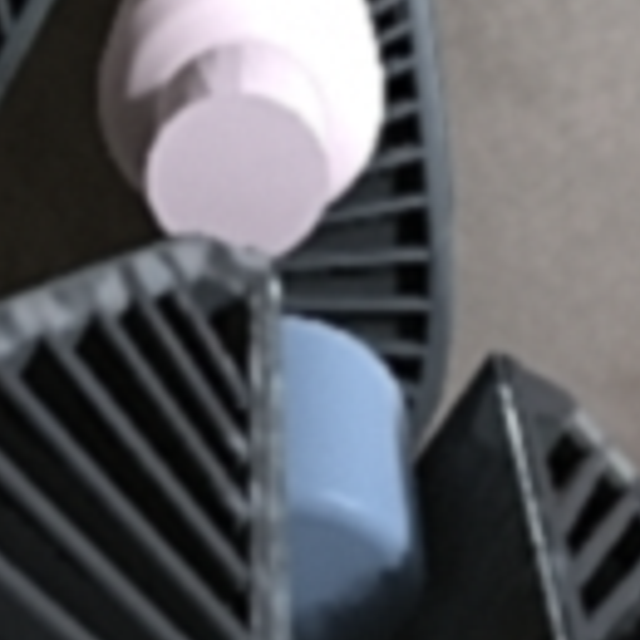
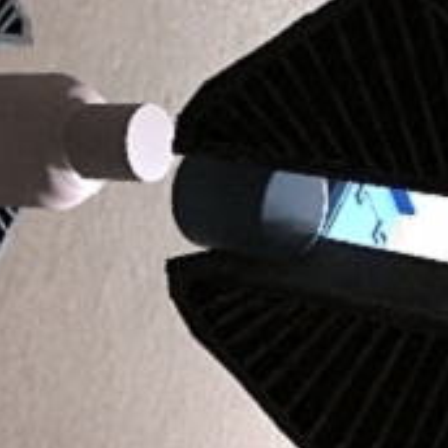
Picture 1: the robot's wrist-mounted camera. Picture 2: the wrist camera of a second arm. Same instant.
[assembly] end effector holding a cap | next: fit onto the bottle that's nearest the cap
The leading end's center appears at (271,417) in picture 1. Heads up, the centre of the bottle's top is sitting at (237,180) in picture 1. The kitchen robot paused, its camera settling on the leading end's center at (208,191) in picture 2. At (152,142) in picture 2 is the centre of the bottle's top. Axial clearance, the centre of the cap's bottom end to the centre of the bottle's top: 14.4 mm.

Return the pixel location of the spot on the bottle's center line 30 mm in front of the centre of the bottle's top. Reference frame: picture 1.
(226,409)

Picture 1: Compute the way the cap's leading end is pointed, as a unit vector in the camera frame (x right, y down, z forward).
[-0.06, -0.51, 0.86]

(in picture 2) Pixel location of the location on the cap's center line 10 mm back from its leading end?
(265,201)

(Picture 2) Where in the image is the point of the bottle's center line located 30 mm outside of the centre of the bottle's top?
(333,145)

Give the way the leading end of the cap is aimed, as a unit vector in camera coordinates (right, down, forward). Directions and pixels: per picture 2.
[-0.84, -0.14, 0.53]

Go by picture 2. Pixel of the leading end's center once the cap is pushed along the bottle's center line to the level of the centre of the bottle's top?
(122,188)

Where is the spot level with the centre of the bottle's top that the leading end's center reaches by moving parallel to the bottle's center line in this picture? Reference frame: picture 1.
(270,310)

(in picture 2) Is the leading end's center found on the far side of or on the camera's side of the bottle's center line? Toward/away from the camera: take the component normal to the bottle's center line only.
Camera's side

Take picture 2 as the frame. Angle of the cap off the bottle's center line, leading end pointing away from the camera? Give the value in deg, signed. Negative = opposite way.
8

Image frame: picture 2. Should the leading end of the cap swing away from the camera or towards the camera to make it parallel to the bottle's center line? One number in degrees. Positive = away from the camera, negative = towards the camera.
-8

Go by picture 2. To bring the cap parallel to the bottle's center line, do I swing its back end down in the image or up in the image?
Up

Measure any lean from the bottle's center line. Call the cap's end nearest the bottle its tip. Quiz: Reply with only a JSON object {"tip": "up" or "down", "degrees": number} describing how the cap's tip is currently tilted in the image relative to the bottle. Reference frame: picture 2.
{"tip": "up", "degrees": 6}

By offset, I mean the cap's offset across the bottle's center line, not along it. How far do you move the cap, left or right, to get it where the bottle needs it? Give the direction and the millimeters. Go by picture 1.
2 mm left

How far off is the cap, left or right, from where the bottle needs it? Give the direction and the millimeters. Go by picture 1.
2 mm right

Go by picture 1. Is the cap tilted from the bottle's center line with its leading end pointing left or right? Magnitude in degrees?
1° left
